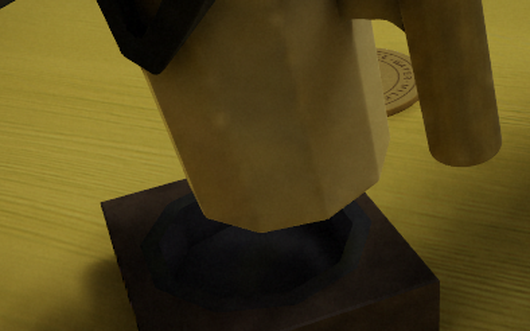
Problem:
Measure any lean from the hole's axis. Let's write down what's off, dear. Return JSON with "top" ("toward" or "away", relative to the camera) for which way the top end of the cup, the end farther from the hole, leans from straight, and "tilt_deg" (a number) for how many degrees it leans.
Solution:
{"top": "toward", "tilt_deg": 4}
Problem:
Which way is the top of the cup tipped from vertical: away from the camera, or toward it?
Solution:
toward
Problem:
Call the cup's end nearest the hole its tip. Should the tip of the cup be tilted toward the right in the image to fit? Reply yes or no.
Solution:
no
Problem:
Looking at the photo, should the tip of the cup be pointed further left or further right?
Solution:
It should be pointed further left.
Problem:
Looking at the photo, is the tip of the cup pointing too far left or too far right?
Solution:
It's pointing too far right.
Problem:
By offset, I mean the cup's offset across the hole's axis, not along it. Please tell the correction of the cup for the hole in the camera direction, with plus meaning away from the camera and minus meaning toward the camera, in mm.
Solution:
+4.2 mm
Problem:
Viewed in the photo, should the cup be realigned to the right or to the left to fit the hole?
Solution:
Left
